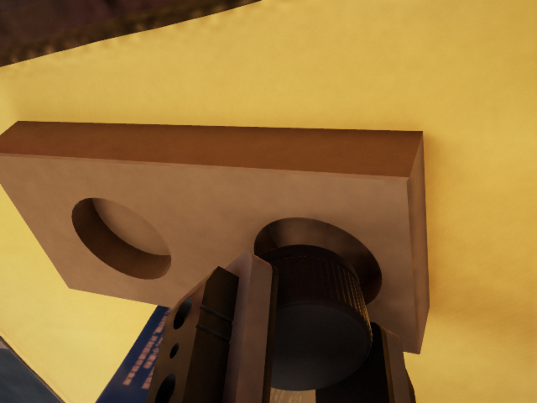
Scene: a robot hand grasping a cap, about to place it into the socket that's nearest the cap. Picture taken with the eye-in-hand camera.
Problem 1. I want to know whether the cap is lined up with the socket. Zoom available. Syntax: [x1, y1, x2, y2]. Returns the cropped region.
[210, 103, 510, 403]
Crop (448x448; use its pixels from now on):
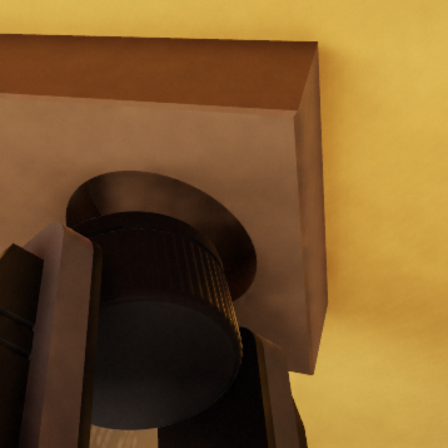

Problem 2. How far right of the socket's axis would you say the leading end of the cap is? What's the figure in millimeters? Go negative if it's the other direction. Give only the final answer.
-2.0

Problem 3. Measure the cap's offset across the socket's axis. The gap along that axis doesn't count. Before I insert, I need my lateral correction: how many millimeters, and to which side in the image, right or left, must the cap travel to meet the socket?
2.0 mm, right

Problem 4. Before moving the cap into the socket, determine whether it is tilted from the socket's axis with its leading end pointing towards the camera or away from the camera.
away

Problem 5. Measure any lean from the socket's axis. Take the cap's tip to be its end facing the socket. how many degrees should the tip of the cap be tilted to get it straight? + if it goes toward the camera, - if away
+14°

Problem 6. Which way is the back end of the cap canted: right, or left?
It's canted right.

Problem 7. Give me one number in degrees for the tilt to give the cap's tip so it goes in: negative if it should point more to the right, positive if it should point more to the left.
-21°

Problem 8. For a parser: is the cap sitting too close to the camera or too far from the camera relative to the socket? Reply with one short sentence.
It is too far from the camera.

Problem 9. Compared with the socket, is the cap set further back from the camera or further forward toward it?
Further back
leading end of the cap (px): (128, 283)
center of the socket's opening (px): (157, 245)
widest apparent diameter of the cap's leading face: 190 px
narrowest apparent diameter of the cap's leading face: 136 px
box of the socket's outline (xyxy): [65, 170, 257, 310]
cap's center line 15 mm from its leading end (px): (137, 357)
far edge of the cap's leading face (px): (110, 347)
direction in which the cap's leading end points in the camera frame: [-0.05, -0.57, 0.82]
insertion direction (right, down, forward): [0.36, -0.64, 0.68]
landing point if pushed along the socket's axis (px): (143, 248)
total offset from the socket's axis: 3.1 mm
